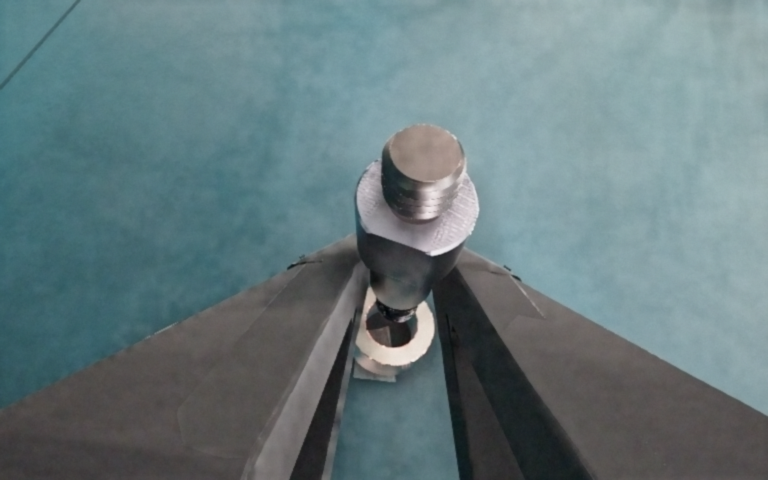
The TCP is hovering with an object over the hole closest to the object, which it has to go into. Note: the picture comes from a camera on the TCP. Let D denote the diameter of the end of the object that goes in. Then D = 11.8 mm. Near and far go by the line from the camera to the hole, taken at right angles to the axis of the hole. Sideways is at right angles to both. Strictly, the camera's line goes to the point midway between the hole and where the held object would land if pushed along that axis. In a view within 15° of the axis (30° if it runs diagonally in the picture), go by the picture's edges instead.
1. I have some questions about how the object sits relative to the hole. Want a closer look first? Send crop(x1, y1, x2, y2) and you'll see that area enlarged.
crop(320, 180, 530, 390)
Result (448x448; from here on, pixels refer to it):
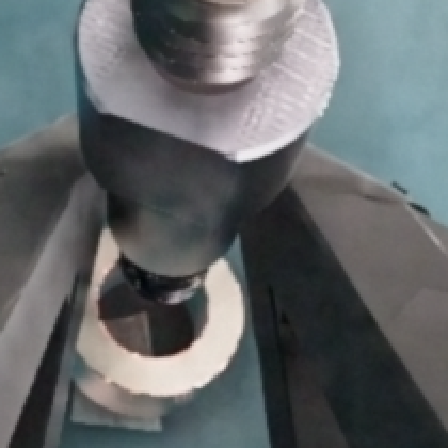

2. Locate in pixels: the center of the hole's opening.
[153, 302]

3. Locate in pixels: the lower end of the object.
[164, 263]

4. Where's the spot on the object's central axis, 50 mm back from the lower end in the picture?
[201, 75]

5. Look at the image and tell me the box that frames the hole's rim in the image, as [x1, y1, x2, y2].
[96, 251, 209, 358]

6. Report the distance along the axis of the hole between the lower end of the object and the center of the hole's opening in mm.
7.1 mm

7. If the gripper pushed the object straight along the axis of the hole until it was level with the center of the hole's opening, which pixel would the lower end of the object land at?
[155, 286]

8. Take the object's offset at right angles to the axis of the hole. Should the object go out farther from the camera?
No

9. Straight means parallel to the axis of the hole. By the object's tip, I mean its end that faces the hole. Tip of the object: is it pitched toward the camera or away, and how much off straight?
Away, 10°

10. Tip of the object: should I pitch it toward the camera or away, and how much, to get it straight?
Toward, 10°

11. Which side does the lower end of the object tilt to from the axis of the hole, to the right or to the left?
Right

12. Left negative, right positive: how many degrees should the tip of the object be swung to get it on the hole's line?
-3°

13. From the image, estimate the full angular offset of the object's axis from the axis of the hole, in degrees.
10°
